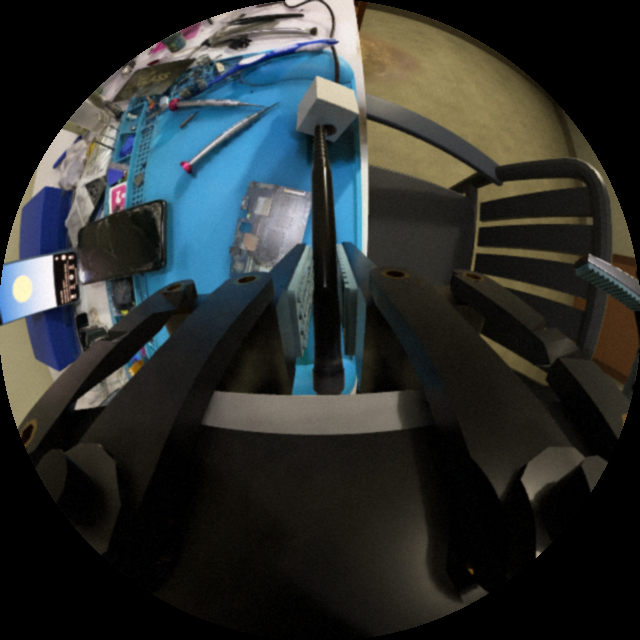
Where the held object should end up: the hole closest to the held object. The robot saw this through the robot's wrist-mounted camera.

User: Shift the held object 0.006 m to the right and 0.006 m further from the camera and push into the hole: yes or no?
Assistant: No. Swing the held object's back end 2° nearer to the camera, pivoting on its leading end. Then make that move, and push it straight in.
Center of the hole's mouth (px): x=328, y=130
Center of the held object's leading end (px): x=319, y=126
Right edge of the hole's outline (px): x=336, y=129
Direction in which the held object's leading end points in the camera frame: [-0.03, -1.00, -0.03]
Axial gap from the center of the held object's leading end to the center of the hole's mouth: 0.004 m
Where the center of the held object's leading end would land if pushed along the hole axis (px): x=319, y=124
